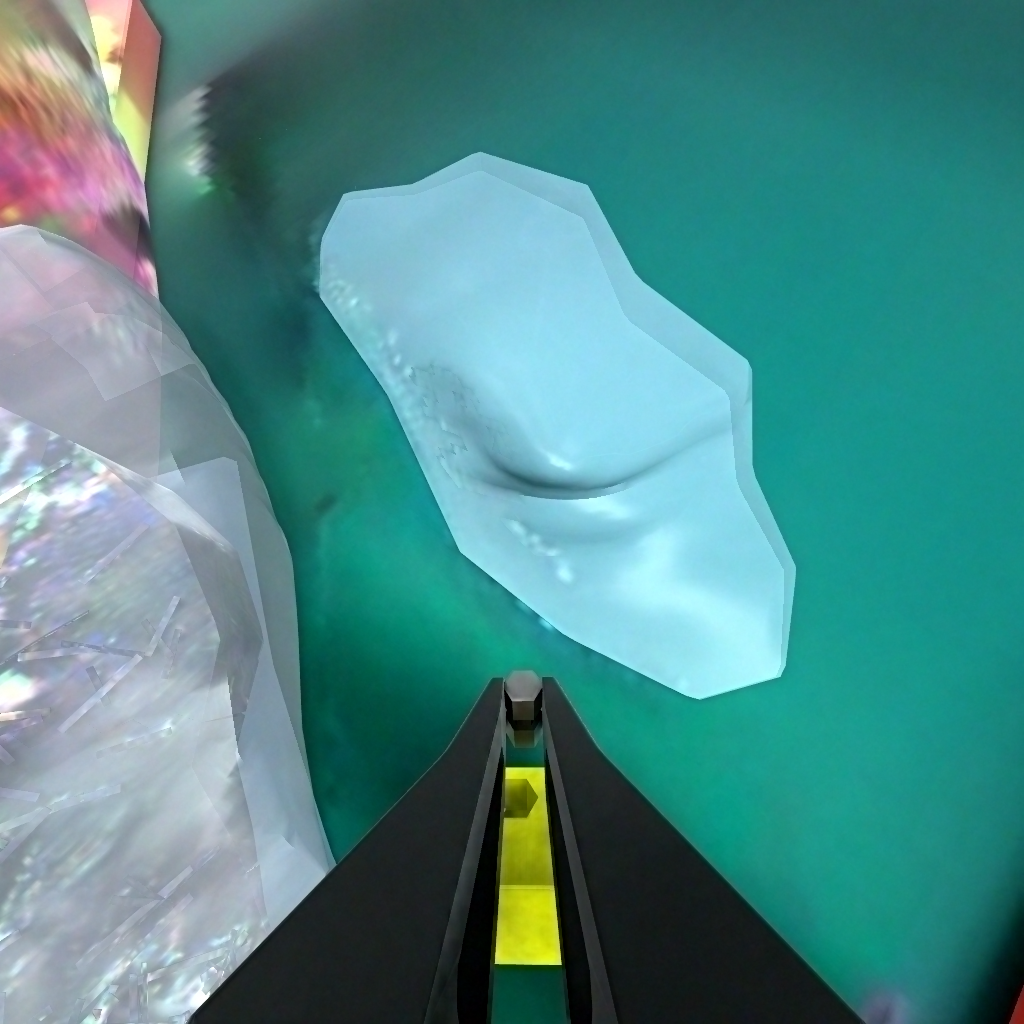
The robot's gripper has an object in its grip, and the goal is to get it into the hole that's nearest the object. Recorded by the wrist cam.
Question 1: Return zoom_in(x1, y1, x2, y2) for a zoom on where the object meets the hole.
zoom_in(390, 620, 650, 880)
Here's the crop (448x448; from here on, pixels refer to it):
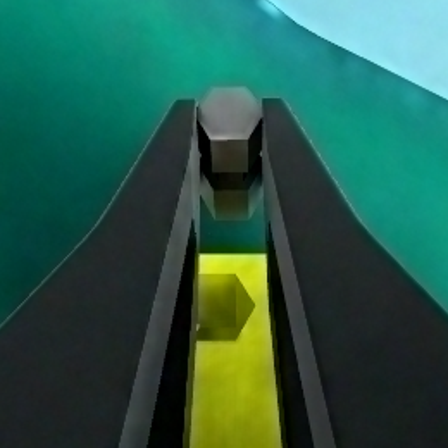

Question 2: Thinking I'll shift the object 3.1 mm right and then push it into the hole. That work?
Not yet. That move goes the wrong way. Tilt the object's back end 14.8° away from the camera, pivoting on its leading end. Shift the object 3.1 mm left. Then guide it straight in.

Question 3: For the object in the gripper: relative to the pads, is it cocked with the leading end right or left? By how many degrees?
Right, 0.1°

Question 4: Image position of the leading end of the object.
[231, 194]

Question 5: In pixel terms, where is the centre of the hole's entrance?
[215, 305]

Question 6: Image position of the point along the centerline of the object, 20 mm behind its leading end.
[228, 109]

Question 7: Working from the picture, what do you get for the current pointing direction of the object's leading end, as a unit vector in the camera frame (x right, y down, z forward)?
[0.04, 0.86, 0.51]

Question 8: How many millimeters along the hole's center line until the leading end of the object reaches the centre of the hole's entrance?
22.4 mm

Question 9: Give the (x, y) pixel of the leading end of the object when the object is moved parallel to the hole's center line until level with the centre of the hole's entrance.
[234, 307]

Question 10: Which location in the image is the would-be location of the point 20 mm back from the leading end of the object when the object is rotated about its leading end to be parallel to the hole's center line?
[229, 81]
